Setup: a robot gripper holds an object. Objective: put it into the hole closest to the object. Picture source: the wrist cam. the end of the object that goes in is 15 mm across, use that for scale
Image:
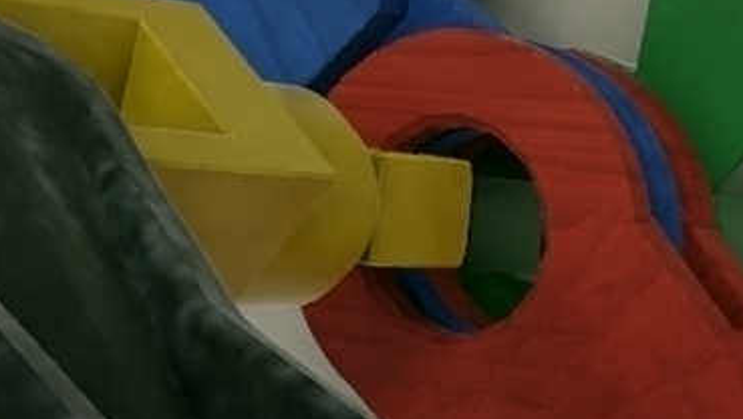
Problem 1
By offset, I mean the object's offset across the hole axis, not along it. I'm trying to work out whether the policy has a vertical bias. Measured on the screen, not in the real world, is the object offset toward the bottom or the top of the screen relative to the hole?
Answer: Top
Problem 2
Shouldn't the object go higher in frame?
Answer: No
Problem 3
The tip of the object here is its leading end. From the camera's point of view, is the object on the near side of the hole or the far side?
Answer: The far side.
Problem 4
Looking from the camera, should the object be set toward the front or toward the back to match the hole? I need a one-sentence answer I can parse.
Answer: It should be set toward the front.
